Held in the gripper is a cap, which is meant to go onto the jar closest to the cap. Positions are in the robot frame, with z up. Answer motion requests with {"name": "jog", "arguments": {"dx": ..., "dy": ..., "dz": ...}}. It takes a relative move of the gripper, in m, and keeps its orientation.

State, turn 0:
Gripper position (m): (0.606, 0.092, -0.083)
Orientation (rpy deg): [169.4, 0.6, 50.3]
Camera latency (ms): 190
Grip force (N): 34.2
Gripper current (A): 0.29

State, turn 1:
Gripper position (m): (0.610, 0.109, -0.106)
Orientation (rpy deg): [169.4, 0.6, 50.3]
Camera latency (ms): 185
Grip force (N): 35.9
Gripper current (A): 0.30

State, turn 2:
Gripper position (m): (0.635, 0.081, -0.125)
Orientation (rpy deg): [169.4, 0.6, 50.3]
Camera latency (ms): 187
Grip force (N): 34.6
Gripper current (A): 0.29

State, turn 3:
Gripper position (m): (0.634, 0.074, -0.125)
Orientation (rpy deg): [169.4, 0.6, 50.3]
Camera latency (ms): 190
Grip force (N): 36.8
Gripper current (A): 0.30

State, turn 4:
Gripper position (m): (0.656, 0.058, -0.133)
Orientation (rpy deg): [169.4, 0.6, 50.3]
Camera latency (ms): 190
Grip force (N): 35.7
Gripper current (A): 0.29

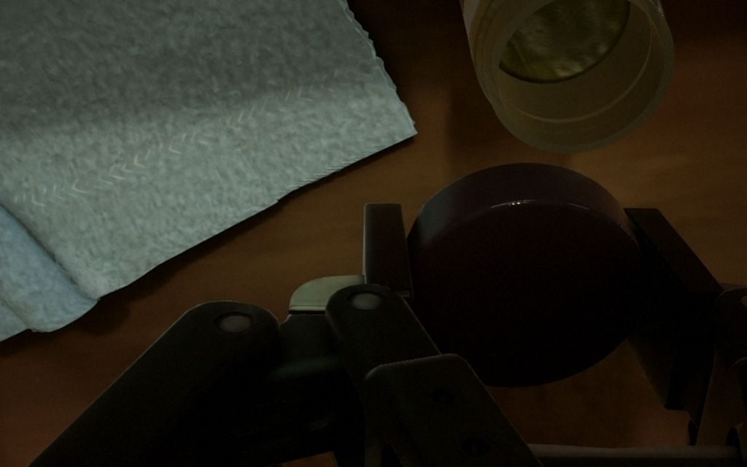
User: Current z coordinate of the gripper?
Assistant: -0.133
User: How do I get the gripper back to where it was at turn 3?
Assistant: {"name": "jog", "arguments": {"dx": -0.022, "dy": 0.016, "dz": 0.008}}
